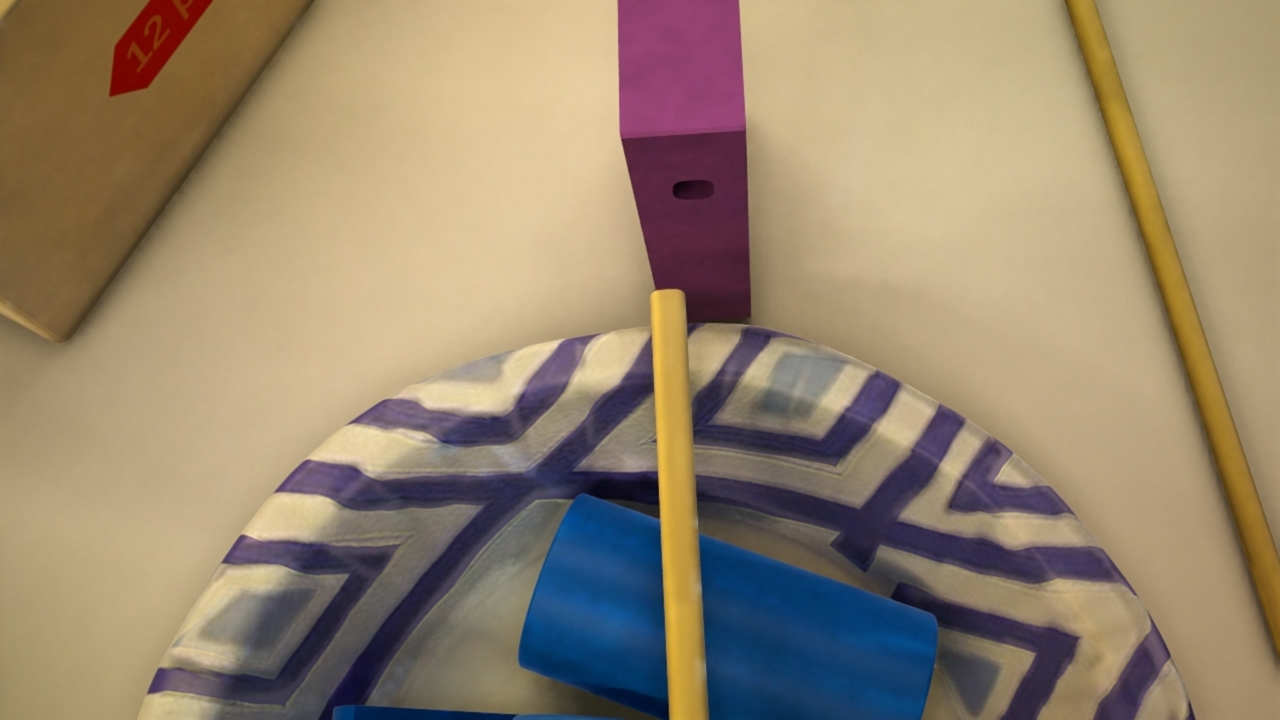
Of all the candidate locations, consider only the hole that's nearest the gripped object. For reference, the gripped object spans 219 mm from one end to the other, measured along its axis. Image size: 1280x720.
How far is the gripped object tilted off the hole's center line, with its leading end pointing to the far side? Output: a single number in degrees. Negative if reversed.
0
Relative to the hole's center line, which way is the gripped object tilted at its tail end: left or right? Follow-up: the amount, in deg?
1° right
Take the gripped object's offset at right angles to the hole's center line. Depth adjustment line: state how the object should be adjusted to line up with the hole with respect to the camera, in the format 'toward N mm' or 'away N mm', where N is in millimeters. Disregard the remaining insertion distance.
toward 2.4 mm
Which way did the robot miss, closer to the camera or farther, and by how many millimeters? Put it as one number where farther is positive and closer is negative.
+2.4 mm
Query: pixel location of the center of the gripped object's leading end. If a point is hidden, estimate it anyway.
[667, 295]
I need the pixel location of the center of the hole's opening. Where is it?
[693, 190]
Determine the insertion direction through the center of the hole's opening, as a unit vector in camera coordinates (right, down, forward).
[-0.02, -0.95, 0.32]
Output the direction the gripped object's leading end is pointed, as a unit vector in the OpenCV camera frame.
[-0.04, -0.94, 0.33]
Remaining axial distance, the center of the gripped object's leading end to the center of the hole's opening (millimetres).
15.5 mm
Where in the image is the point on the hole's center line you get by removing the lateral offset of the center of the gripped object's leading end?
[697, 287]
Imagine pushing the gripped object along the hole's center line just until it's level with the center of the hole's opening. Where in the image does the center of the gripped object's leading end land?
[664, 198]
